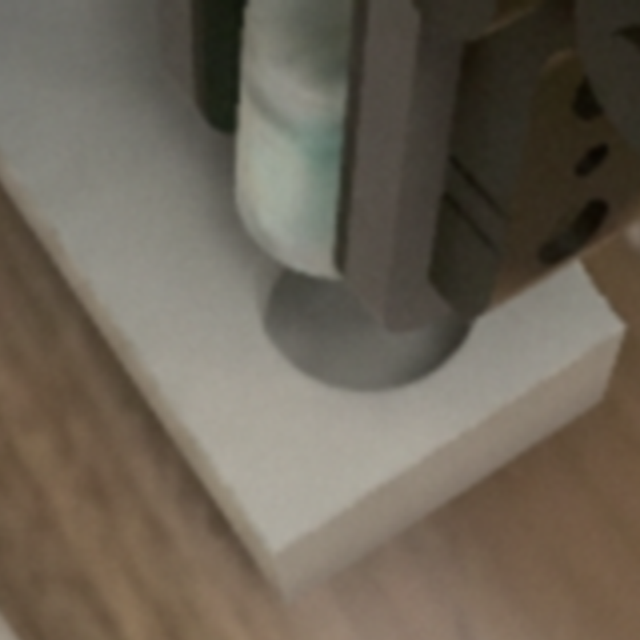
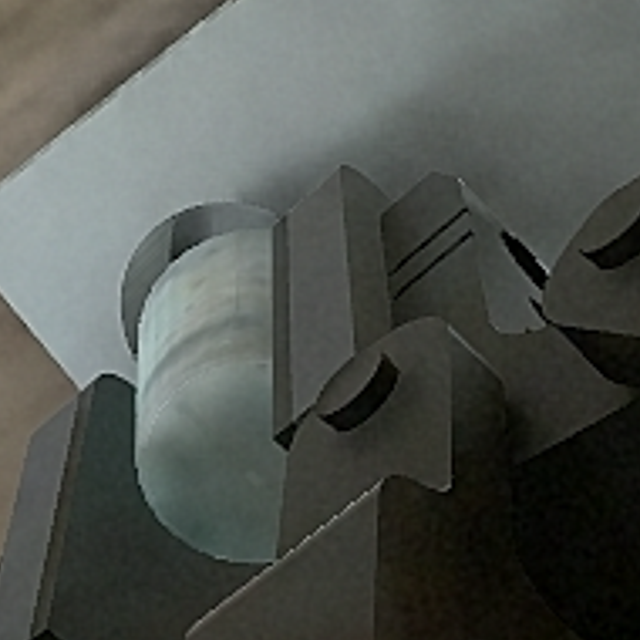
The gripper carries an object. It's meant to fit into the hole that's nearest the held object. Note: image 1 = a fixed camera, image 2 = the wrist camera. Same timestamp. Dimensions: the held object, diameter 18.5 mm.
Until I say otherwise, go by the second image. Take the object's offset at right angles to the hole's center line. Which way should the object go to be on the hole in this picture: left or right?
left

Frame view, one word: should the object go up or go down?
down

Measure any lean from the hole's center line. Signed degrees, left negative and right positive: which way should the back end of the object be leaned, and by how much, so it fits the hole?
-15.9°

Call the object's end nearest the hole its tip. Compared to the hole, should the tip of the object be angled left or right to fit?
Right.

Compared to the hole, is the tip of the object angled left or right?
Left.
